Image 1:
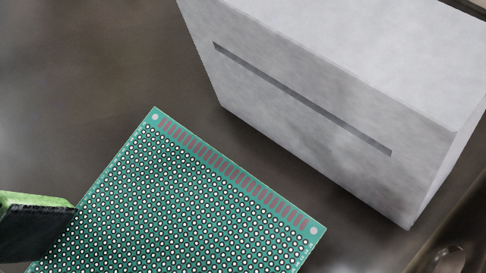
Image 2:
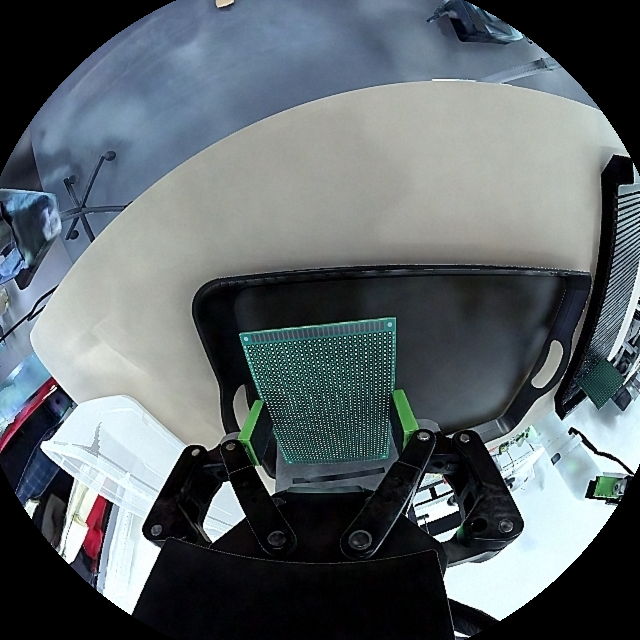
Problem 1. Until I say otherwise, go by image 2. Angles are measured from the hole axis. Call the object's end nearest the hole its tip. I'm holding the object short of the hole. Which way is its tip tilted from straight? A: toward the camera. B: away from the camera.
A
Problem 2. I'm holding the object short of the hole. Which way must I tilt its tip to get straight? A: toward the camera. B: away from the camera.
B
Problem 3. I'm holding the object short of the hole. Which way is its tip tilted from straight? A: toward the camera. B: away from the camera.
A
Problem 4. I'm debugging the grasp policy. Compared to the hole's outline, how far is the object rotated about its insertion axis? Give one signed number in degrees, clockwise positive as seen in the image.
5°
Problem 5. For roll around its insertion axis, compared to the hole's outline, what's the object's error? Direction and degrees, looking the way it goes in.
Clockwise 5°
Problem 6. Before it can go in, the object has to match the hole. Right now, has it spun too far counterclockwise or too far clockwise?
clockwise
